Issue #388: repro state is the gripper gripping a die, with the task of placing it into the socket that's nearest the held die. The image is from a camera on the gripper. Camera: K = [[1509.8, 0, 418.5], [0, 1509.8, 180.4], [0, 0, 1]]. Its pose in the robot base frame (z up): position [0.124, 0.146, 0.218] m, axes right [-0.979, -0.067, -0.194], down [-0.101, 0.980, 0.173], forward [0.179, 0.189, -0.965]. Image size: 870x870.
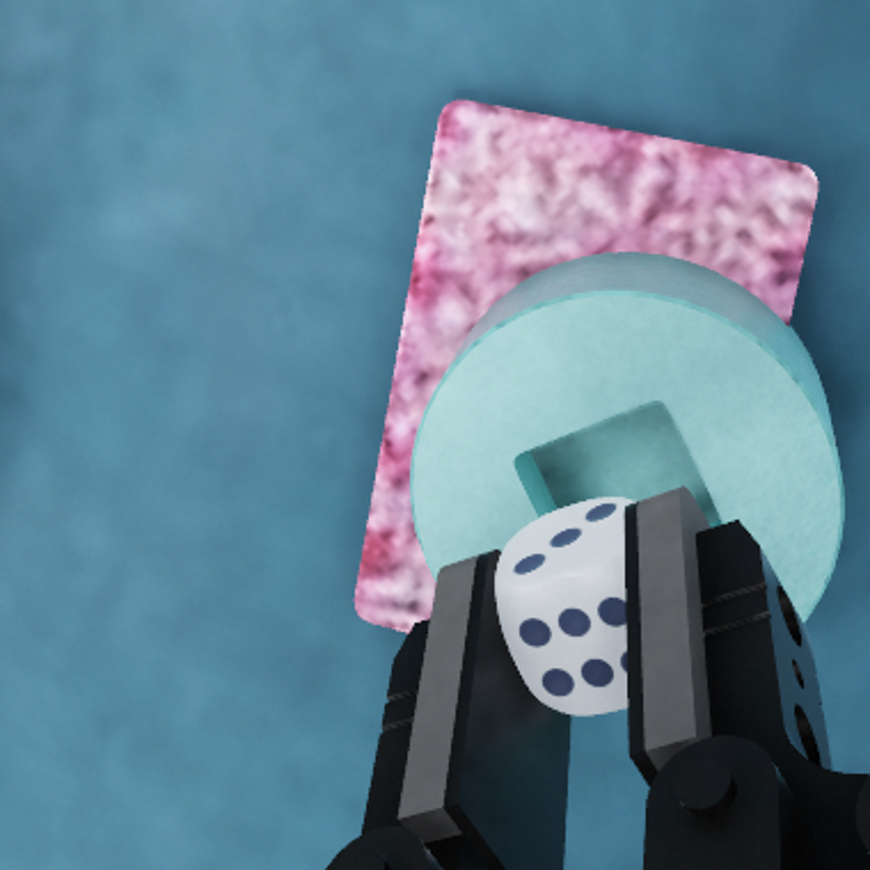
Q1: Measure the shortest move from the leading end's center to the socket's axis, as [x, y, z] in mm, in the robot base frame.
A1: [-0.9, 0.2, 0.0]
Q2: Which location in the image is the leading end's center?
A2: x=602, y=562
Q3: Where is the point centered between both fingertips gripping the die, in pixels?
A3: x=596, y=624
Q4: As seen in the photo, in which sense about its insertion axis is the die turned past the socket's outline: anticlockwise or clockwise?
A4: clockwise
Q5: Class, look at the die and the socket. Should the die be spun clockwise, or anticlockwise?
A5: anticlockwise
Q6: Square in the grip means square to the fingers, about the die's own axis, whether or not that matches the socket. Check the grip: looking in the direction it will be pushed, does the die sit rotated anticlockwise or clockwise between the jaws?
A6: It sits rotated clockwise between the jaws.
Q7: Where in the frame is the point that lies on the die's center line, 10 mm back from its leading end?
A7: x=594, y=608
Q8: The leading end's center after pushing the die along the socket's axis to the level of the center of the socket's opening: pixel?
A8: x=613, y=499
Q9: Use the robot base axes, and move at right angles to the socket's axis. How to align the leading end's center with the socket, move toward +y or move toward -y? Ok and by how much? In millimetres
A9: 0.2 mm +y
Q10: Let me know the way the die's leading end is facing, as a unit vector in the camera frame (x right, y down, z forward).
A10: [0.20, -0.28, 0.94]
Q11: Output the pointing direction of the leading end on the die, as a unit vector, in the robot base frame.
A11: [0.00, -0.11, -0.99]
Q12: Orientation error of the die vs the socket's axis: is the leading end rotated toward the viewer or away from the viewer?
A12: Toward
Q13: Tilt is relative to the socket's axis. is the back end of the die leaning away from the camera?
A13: yes
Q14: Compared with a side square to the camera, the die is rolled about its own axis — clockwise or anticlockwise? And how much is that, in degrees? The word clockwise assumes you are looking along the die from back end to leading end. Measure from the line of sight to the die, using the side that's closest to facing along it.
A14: 31° anticlockwise
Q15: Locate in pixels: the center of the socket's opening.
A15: x=620, y=501
